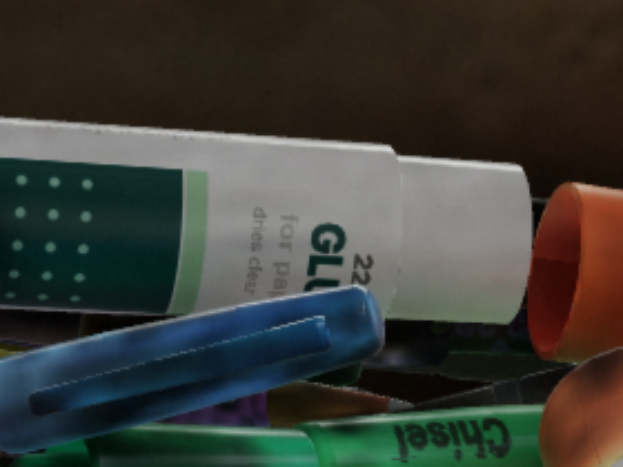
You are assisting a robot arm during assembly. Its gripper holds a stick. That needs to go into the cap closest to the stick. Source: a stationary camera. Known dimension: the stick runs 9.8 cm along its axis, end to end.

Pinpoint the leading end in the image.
(509, 243)

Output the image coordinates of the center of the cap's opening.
(554, 270)

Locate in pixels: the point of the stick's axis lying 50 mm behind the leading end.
(168, 223)

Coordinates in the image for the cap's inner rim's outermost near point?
(578, 274)

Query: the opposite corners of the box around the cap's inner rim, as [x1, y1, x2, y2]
[528, 189, 580, 351]

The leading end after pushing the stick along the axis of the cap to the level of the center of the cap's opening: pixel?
(558, 250)

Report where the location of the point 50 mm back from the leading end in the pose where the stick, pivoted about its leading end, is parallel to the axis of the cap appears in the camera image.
(171, 196)
